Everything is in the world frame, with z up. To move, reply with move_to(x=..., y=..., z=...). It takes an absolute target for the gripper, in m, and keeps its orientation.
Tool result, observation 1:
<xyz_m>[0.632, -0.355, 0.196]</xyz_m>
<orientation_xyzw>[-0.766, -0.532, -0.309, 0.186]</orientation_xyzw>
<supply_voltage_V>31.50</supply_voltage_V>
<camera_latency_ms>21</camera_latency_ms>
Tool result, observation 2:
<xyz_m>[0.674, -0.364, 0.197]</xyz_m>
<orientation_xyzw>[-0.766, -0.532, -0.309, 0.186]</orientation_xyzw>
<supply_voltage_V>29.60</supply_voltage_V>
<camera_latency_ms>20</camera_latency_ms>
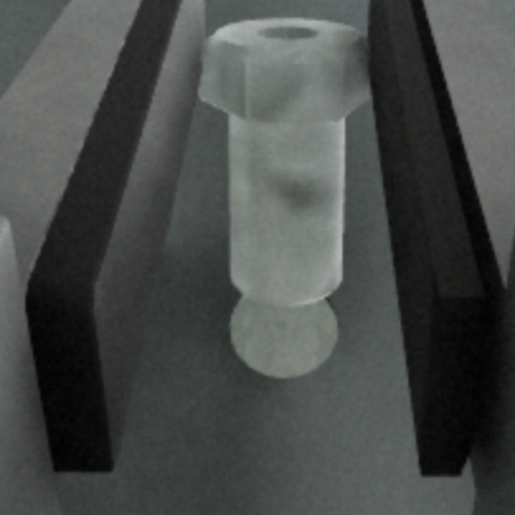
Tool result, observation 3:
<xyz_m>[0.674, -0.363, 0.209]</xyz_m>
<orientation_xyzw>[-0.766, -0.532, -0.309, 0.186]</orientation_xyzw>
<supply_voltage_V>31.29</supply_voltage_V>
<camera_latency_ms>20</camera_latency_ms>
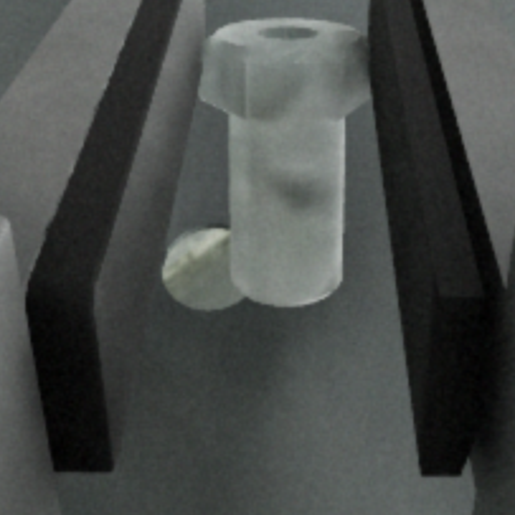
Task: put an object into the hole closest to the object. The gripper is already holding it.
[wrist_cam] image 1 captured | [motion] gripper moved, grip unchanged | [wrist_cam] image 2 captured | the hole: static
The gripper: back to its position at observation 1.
move_to(x=0.632, y=-0.355, z=0.196)
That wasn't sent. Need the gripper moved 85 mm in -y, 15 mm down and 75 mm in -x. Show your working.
Now at [0.674, -0.363, 0.209]
Move by [-0.075, -0.085, -0.015]
x: 0.674 - 0.075 = 0.599
y: -0.363 - 0.085 = -0.448
z: 0.209 - 0.015 = 0.194
=> move_to(x=0.599, y=-0.448, z=0.194)
